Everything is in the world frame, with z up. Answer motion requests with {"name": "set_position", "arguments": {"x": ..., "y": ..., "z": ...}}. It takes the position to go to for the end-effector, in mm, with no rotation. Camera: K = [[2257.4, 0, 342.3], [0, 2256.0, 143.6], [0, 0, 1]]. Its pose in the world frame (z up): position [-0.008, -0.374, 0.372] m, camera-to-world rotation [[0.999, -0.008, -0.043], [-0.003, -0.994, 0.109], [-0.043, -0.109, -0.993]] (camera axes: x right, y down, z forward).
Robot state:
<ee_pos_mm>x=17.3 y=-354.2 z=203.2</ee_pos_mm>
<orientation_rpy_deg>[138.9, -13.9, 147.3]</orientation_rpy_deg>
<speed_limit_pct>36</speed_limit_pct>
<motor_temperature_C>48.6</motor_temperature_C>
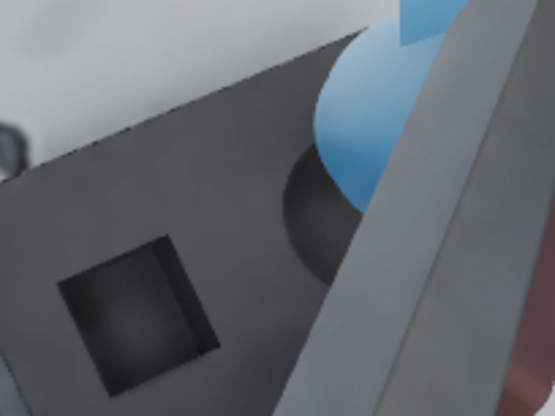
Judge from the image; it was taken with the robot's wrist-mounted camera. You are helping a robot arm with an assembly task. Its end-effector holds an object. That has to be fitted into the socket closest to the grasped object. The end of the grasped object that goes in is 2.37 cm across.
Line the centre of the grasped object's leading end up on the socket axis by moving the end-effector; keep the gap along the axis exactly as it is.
{"name": "set_position", "arguments": {"x": 25.4, "y": -357.6, "z": 200.7}}
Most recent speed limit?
36%
